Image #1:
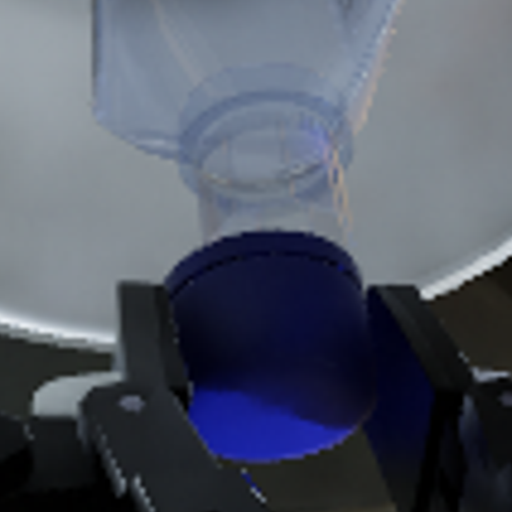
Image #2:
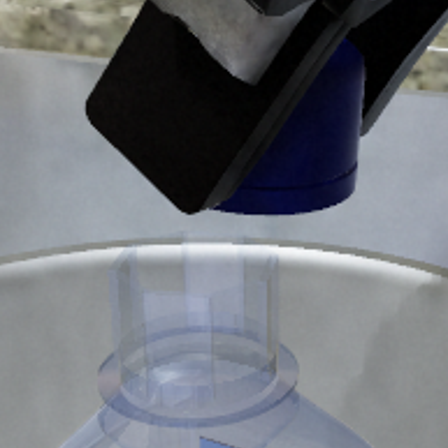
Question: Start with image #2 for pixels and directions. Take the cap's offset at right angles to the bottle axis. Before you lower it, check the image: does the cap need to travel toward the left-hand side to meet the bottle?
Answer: Yes
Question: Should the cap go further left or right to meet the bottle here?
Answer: left
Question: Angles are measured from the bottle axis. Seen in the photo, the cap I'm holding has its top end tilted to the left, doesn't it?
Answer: No
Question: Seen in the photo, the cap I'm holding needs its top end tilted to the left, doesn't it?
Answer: Yes
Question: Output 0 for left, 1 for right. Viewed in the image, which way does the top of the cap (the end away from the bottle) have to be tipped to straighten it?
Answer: 0
